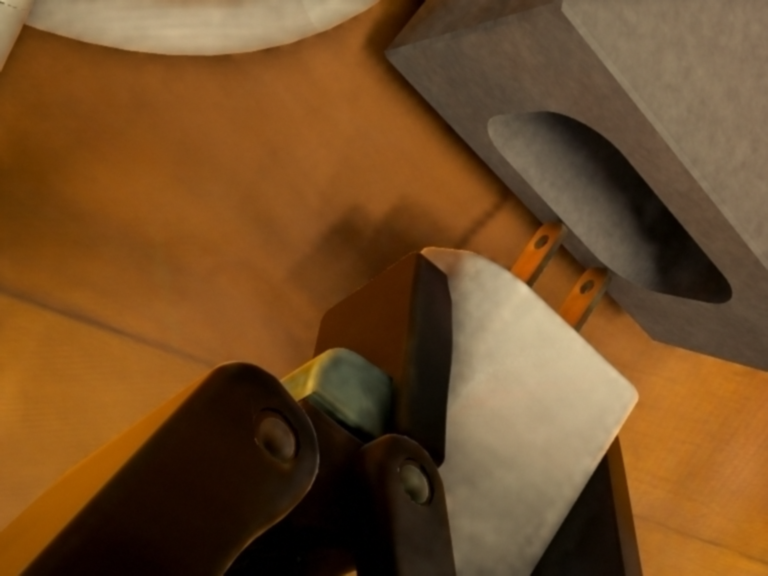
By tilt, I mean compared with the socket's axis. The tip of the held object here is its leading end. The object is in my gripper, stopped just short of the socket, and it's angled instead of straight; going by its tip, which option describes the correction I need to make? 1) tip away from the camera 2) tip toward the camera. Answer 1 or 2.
2

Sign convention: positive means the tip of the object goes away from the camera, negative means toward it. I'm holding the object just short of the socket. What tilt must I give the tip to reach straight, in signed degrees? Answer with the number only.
-2

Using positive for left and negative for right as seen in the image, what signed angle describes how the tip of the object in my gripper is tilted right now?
2°

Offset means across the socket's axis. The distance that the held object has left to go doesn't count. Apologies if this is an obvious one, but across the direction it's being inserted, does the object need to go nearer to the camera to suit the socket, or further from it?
nearer

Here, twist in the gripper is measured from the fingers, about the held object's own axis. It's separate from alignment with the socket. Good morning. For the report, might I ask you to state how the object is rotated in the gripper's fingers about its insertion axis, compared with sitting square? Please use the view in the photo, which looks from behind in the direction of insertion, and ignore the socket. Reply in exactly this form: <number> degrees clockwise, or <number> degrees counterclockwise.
2 degrees counterclockwise

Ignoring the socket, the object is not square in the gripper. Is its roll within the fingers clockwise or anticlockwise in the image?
Anticlockwise
